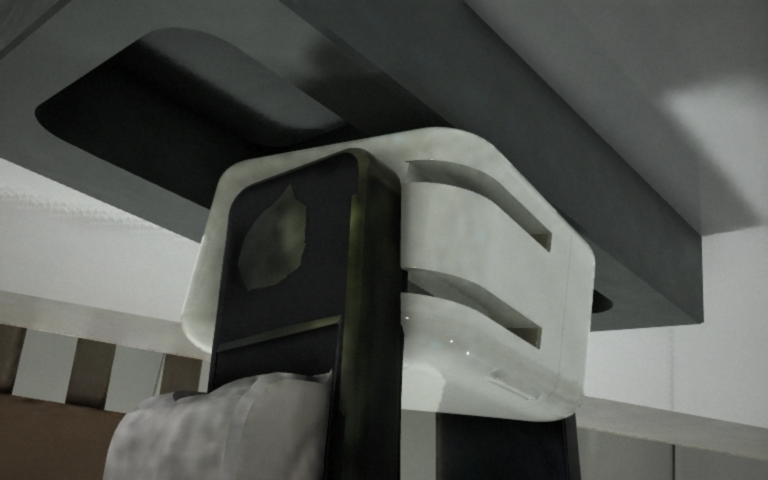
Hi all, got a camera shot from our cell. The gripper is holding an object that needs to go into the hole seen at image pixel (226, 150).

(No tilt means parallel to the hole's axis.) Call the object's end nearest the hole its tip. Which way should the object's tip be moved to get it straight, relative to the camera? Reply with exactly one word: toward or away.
away

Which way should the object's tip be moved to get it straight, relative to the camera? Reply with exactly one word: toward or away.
away

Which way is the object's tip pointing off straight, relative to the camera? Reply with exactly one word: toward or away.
toward

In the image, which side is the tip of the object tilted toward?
Right

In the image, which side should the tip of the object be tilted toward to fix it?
Left

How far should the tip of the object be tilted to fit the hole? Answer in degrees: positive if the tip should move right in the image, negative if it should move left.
-1.8°

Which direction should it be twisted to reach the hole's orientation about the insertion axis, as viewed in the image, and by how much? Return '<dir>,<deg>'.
counterclockwise,7.2

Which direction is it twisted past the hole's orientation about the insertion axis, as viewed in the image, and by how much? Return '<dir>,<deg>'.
clockwise,7.2

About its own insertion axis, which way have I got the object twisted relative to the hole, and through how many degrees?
Clockwise, through 7.2 degrees.

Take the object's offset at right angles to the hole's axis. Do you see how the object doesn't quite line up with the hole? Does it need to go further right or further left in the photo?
It needs to go further left.

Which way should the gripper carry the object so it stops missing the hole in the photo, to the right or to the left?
It should carry it to the left.
